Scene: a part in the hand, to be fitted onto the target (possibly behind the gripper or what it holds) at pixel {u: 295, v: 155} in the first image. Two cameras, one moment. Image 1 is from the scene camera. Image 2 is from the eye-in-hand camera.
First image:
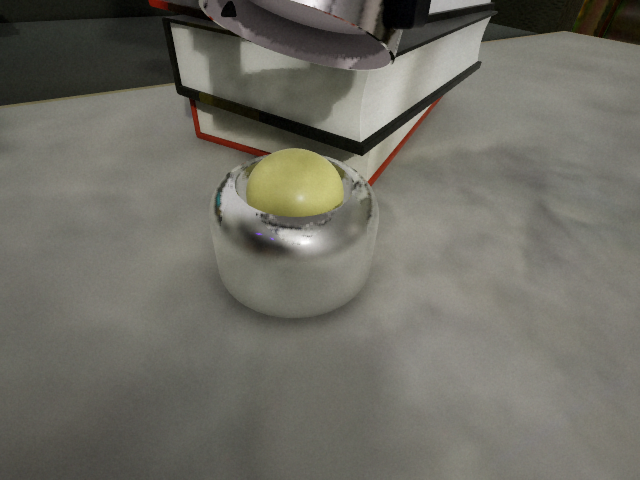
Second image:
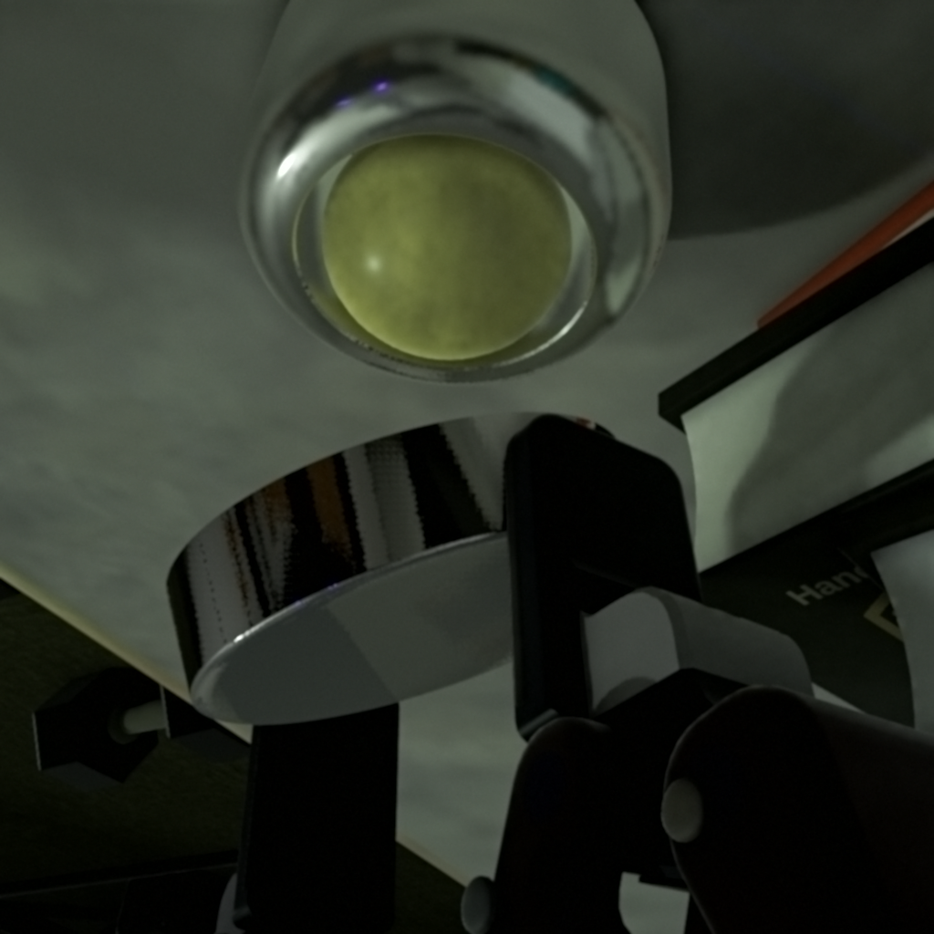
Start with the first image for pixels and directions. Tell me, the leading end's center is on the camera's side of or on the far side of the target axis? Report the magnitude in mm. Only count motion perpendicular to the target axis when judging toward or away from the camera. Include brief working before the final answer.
The first image: leading end at (299, 38), target at (295, 155)
The second image: leading end at (403, 536), target at (436, 316)
Let g be the gap along the axis, d the offset away from the first image's camera, and s the offset to the right in the first image
s ≈ 1.6 mm
In the first image it looks 36.9 mm out along the axis: 0.89 g + 0.45 d = 36.9
In the second image it looks -0.3 mm across the axis (right is positive): 1.0 d + 0.08 s = -0.3
Solving: g = 41.7 mm, d = -0.4 mm
So: Camera's side, 0.4 mm
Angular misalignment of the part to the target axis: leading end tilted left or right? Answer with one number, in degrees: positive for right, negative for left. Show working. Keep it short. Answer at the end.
Leading end at (299, 38)
10 mm back along its center line: (306, 4)
If it were straight, that would be at (300, 2)
The difference has a component of 7.1 px right
At about 3.19 px/mm, that's 7.1 / 3.19 = 2.2 mm
Its back end leans asin(2.2 / 10) = 13° that way, so its leading end points left
So: -13
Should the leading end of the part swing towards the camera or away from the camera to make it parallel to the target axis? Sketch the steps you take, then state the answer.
If it were straight, the part would be seen about 79° from end-on
It's seen about 103° from end-on
Its back end leans 103 - 79 = 24° away from the camera, so its leading end points towards the camera
So: Away
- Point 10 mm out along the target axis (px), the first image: (295, 131)
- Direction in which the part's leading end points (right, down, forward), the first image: [-0.24, 0.94, 0.26]
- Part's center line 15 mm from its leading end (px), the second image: (436, 639)
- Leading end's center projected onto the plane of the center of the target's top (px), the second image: (433, 323)
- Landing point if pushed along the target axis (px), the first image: (299, 155)
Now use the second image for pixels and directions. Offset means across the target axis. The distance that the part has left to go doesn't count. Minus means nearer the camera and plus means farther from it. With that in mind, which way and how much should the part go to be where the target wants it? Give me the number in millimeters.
-1.6 mm
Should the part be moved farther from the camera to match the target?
No
